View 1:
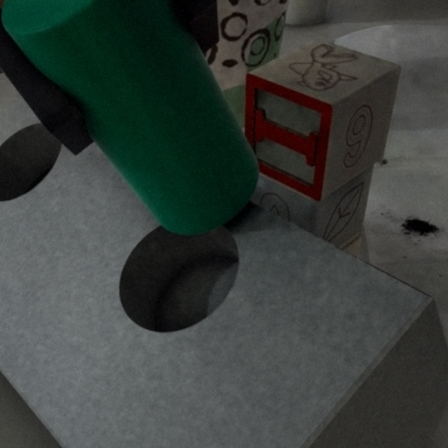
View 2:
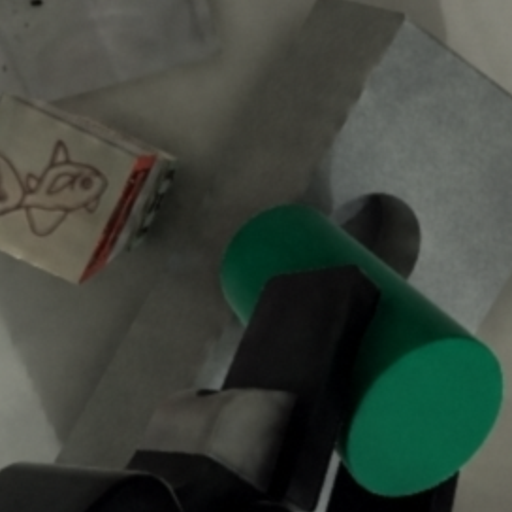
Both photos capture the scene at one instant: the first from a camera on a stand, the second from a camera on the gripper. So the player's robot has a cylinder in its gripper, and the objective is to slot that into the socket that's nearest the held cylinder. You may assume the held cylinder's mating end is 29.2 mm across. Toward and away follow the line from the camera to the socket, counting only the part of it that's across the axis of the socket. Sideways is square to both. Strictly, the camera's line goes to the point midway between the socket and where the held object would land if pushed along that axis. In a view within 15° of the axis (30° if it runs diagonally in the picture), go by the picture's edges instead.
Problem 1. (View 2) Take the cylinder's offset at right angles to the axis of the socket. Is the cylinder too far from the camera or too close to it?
Too close to the camera, by 18 mm.
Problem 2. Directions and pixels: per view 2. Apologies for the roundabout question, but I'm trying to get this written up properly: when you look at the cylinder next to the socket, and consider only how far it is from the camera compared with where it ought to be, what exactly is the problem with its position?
It's too close to the camera
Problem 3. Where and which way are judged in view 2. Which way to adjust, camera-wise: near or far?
Far.
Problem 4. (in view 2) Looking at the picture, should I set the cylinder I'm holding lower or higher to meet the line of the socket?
higher
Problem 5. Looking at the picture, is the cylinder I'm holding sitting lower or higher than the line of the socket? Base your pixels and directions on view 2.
lower
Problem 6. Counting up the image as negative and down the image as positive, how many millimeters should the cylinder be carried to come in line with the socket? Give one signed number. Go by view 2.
-14 mm
